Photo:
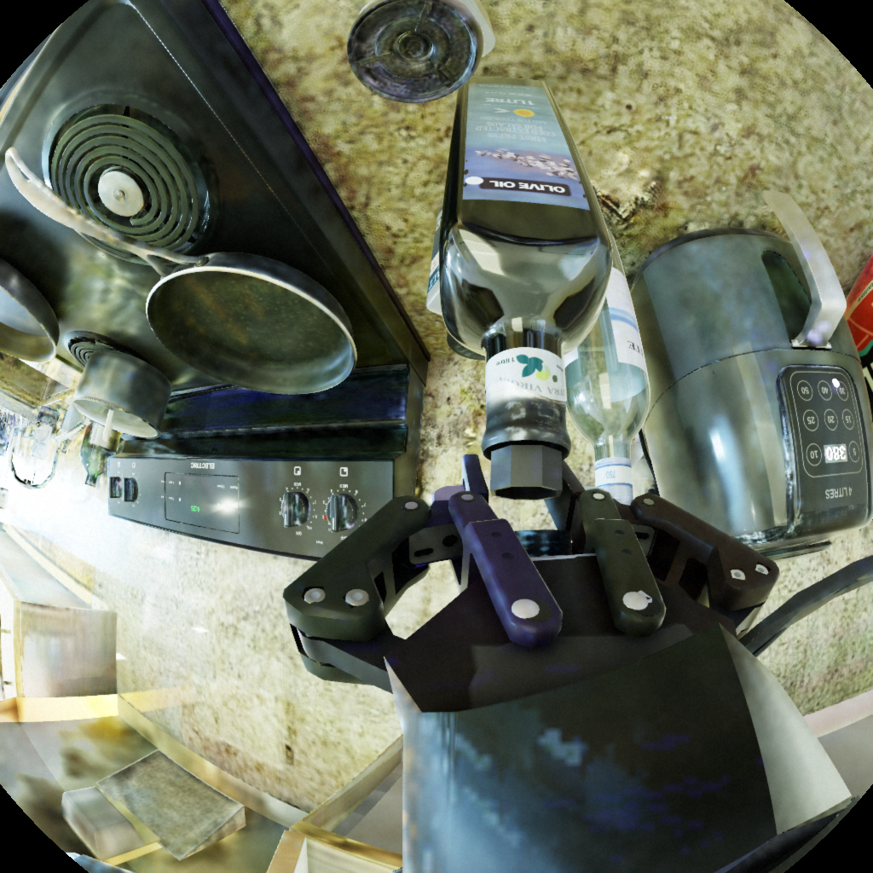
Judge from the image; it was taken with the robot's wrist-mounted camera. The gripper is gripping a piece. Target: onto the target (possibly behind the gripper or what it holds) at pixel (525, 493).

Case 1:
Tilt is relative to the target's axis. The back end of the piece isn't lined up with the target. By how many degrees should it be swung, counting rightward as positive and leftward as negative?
-3°
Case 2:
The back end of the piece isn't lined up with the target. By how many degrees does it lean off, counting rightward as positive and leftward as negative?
+3°
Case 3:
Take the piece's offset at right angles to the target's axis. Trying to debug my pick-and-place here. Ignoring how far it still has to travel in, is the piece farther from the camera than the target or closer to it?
Farther
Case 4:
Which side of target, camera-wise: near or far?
Far.
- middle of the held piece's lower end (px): (527, 535)
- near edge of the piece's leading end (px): (527, 529)
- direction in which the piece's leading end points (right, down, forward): [0.02, -0.93, 0.36]
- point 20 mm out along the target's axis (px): (524, 549)
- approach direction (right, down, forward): [0.08, -0.94, 0.34]
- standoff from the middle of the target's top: 14.5 mm
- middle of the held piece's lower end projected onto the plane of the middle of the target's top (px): (528, 496)
